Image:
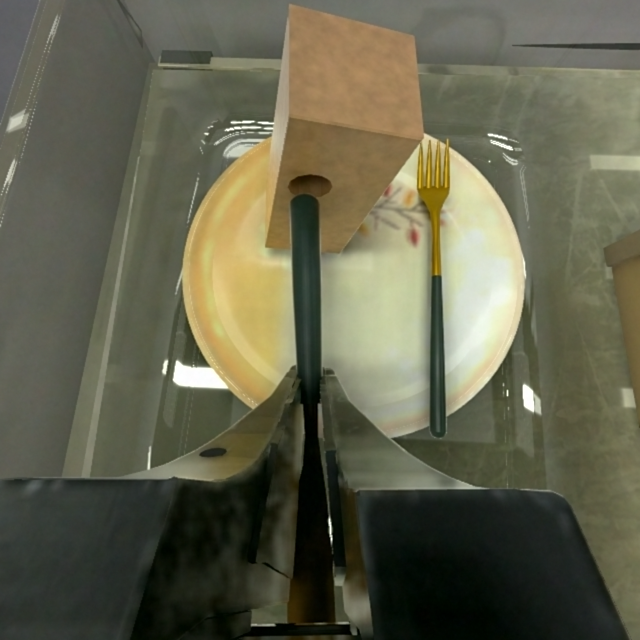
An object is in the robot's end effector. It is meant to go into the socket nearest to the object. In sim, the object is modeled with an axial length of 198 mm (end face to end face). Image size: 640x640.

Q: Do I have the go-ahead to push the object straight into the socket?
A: Not yet. Move the object 0.0026 m right and 0.0061 m to the near side. Then slide it straight in.
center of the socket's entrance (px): [310, 186]
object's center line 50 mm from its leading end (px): [307, 304]
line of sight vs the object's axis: 56°
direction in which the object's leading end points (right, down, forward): [-0.04, -0.97, 0.24]
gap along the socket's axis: 0.0008 m
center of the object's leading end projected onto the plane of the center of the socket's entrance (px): [304, 195]
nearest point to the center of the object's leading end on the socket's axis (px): [310, 188]
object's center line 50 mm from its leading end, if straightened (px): [305, 305]
